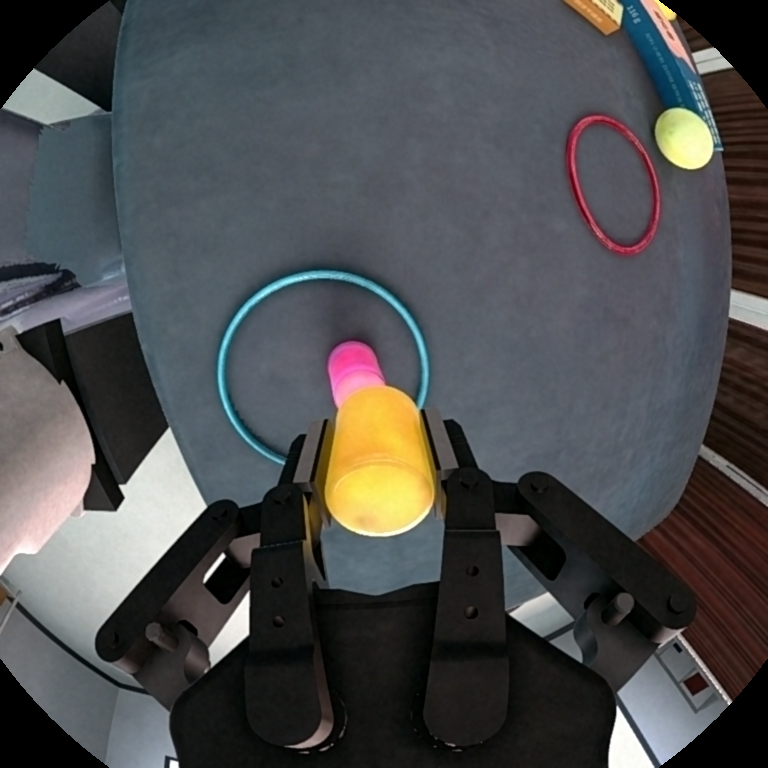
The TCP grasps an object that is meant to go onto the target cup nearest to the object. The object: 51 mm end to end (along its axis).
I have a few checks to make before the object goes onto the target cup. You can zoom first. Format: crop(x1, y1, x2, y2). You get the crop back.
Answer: crop(300, 350, 490, 540)
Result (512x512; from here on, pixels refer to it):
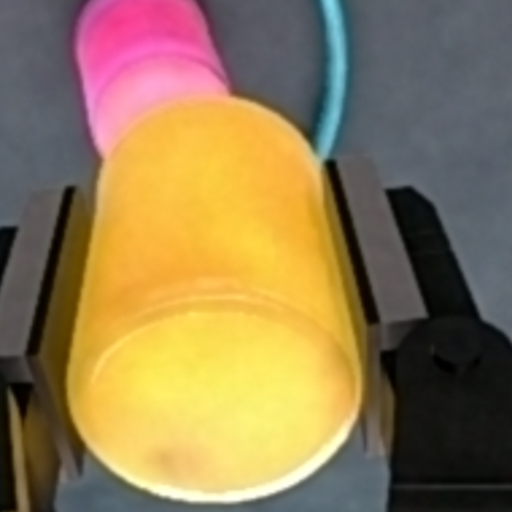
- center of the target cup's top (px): x=166, y=125
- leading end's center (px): x=210, y=201
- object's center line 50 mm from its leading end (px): x=214, y=403
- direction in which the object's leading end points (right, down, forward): [-0.02, -0.36, 0.93]
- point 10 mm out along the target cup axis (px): x=172, y=146
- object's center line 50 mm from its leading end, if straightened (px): x=281, y=398
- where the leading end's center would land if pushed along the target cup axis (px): x=186, y=133
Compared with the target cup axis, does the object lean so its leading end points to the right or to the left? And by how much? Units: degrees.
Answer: right, 9°
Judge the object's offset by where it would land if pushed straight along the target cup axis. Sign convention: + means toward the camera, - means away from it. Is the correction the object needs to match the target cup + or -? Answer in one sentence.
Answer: The correction is +.
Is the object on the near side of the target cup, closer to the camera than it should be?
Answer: No
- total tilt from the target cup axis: 9°
